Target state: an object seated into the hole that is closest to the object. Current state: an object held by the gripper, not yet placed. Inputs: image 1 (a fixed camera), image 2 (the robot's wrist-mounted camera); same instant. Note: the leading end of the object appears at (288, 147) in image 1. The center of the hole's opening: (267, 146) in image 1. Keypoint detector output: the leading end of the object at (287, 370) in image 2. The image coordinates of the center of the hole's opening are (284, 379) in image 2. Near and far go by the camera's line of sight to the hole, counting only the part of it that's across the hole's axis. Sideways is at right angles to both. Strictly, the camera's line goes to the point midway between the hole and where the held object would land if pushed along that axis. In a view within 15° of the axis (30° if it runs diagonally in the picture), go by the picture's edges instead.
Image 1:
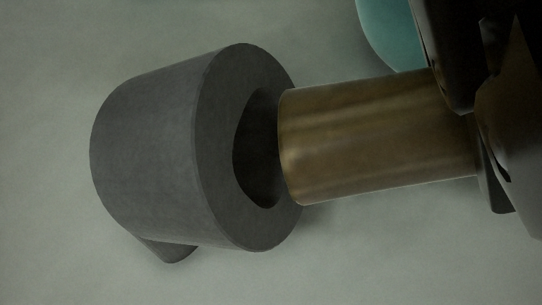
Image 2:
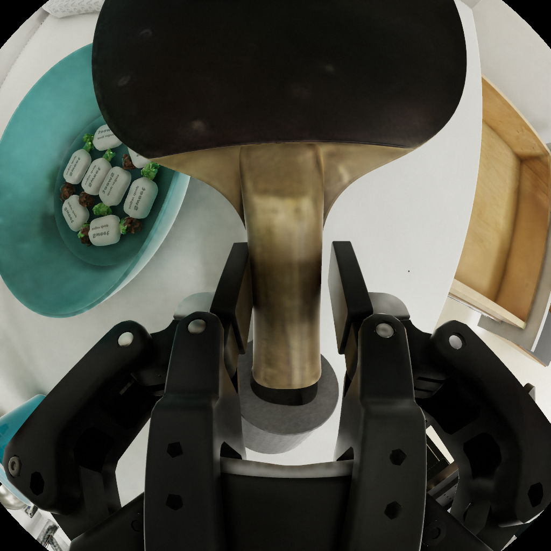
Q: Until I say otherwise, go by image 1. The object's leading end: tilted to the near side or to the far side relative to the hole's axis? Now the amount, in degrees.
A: 18 degrees to the near side
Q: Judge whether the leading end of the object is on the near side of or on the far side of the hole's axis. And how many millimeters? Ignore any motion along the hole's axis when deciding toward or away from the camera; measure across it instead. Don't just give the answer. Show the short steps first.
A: Image 1: leading end at (288, 147), hole at (267, 146)
Image 2: leading end at (287, 370), hole at (284, 379)
Let g be the gap along the axis, d the offset away from image 1's camera, and s the offset downward in image 1
s ≈ 0.8 mm
In image 1 it looks 6.0 mm out along the axis: 0.84 g + 0.54 d = 6.0
In image 2 it looks -1.0 mm across the axis (right is positive): -0.87 d + 0.5 s = -1.0
Solving: g = 6.1 mm, d = 1.6 mm
Answer: 1.6 mm to the far side
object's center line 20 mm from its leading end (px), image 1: (358, 134)
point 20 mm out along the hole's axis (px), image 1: (331, 140)
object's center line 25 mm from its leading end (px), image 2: (286, 331)
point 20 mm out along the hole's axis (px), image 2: (295, 358)
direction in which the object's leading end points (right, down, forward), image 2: [0.04, 0.91, 0.41]
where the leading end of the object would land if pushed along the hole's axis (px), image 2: (284, 376)
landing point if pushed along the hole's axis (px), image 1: (271, 148)
